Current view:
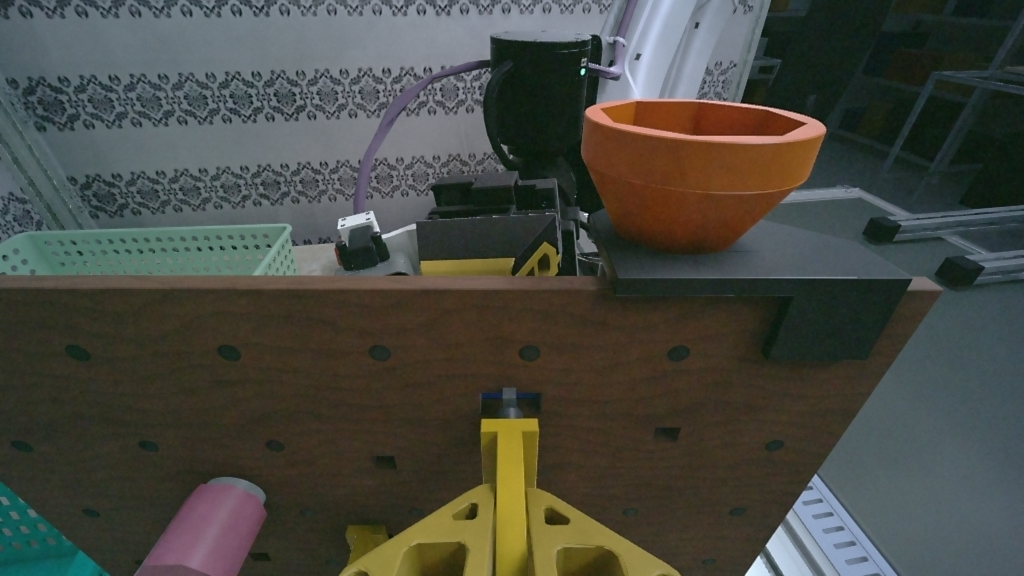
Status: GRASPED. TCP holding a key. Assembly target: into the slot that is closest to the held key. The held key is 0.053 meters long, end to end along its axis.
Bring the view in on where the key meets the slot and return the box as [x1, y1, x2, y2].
[300, 246, 630, 576]
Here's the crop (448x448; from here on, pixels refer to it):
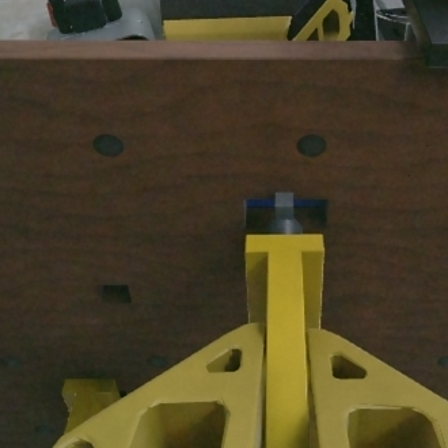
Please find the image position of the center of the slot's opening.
[285, 214]
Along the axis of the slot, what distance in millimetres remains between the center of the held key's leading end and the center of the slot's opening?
1 mm
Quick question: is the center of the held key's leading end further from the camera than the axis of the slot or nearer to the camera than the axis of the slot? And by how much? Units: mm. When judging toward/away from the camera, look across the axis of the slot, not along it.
0 mm
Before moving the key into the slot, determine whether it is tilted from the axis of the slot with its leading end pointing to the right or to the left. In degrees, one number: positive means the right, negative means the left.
-1
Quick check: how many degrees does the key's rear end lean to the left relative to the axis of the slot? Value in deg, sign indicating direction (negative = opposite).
-1
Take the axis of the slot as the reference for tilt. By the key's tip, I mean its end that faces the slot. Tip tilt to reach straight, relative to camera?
3° toward the camera.
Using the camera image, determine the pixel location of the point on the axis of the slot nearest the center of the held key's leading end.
[285, 218]
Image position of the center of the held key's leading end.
[283, 218]
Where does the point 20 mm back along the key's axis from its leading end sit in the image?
[284, 300]
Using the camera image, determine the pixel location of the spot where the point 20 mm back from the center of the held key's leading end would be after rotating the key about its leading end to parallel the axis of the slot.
[283, 303]
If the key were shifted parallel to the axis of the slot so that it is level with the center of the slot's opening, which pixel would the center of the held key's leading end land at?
[283, 214]
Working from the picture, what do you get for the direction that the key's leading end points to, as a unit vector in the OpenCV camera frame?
[-0.02, -0.52, 0.85]
